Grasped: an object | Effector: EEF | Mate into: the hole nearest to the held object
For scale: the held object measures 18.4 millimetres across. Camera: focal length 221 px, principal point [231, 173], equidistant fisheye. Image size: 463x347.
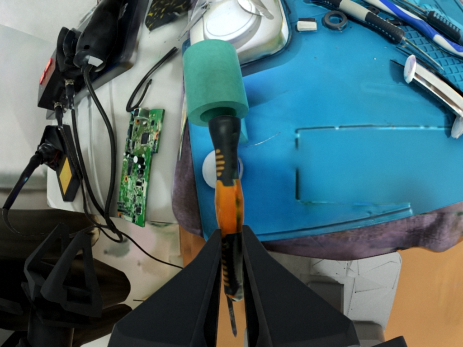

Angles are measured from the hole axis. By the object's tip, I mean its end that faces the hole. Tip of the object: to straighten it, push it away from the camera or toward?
Away
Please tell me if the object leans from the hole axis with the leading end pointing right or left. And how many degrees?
5 degrees right
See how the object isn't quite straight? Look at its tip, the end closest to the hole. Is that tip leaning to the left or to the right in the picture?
Right
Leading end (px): [224, 118]
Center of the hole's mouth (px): [218, 115]
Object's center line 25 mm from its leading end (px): [227, 163]
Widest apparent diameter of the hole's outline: 38 px
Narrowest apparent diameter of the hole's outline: 15 px
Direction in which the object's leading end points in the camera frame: [-0.06, -1.00, 0.04]
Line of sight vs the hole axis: 66 degrees
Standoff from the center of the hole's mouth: 2.7 mm
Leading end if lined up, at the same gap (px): [219, 119]
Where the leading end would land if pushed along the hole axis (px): [223, 113]
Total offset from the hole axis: 3.2 mm
